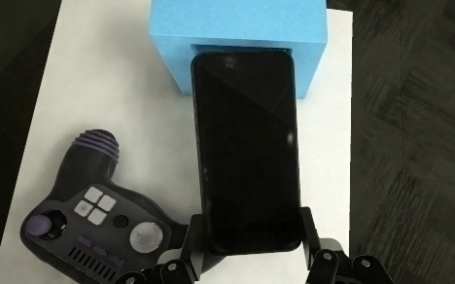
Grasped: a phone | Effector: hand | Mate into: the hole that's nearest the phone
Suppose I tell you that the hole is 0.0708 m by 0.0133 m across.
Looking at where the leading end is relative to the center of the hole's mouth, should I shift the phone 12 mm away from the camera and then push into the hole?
Not yet. Swing the phone's tail end 5° left and 13° towards the camera, pivoting on its leading end. Turn it 2° clockwise, as seen from its tail end. Then make that move, and guide it straight in.
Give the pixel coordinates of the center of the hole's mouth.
(242, 52)
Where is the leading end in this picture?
(242, 52)
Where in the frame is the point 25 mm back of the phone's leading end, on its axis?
(244, 91)
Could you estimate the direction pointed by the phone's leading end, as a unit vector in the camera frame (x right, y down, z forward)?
[-0.06, -1.00, -0.08]
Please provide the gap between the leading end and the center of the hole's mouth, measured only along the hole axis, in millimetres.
9
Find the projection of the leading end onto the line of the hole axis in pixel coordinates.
(242, 64)
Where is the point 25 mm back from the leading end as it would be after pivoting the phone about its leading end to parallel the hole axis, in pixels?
(241, 87)
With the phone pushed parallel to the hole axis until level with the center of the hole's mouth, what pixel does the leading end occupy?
(242, 40)
